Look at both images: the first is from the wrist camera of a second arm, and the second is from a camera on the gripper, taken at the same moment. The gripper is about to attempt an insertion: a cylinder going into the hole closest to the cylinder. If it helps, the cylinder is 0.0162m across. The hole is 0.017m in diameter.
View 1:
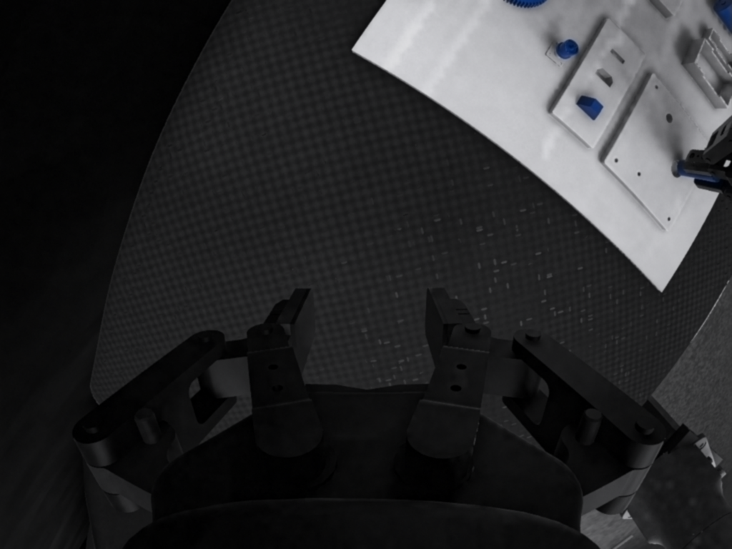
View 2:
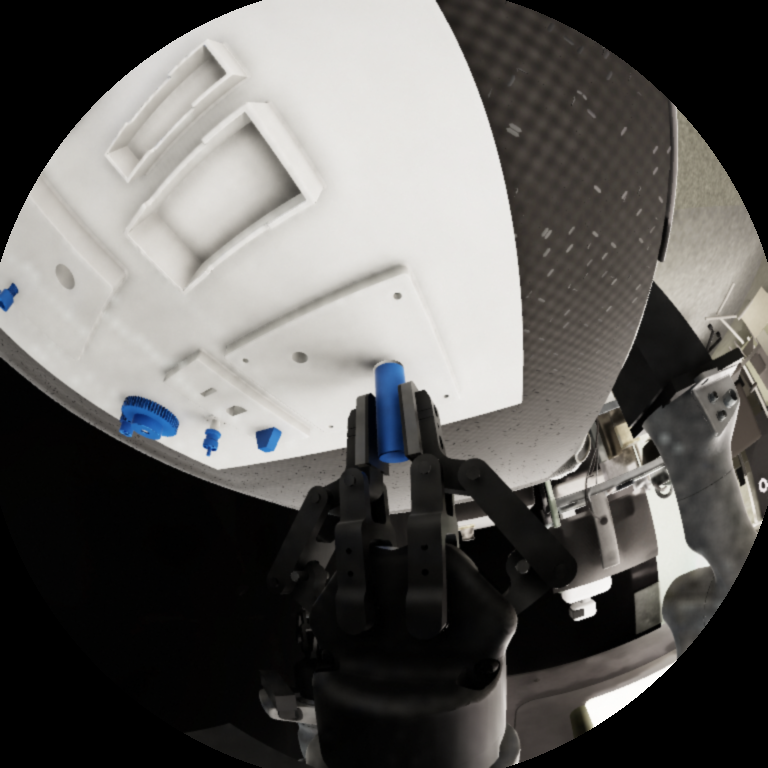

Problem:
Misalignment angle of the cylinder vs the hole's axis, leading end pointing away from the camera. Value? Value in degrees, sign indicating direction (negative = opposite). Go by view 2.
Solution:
0

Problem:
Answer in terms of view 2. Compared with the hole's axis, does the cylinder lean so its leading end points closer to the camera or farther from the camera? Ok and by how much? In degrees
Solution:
0 deg

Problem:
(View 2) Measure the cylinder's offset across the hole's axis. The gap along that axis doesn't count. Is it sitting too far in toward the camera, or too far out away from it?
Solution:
Too far in toward the camera

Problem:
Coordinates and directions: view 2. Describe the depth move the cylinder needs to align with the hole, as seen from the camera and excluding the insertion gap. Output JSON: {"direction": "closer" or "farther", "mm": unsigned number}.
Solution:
{"direction": "farther", "mm": 4}

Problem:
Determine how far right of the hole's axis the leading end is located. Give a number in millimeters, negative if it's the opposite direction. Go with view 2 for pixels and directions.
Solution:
0

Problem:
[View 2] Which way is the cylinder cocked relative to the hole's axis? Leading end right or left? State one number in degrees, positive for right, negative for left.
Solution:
0

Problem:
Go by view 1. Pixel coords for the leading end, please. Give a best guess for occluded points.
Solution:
(682,167)

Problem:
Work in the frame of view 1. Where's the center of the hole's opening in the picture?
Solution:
(677,168)

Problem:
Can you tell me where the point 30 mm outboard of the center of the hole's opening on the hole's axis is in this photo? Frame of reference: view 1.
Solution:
(697,172)

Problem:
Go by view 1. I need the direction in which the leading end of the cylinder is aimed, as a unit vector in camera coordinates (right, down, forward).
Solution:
[0.03, -0.32, 0.95]

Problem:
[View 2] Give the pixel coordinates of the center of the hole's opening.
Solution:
(388,370)

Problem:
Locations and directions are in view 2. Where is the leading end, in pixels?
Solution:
(389,371)

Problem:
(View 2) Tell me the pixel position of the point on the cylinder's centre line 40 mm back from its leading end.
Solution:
(394,439)

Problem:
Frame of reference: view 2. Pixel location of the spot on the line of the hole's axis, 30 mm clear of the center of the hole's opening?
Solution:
(392,417)

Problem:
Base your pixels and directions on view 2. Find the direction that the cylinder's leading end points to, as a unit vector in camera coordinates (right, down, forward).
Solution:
[-0.05, -0.82, 0.57]

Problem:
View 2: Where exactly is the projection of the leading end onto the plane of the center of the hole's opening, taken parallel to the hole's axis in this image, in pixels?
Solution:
(388,365)

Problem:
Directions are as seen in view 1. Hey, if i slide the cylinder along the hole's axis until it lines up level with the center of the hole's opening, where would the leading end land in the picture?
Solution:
(679,167)

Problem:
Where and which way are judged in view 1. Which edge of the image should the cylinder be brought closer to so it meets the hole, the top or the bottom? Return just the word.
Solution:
bottom

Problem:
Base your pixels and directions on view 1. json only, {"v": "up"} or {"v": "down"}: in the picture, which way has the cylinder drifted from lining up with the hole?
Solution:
{"v": "up"}
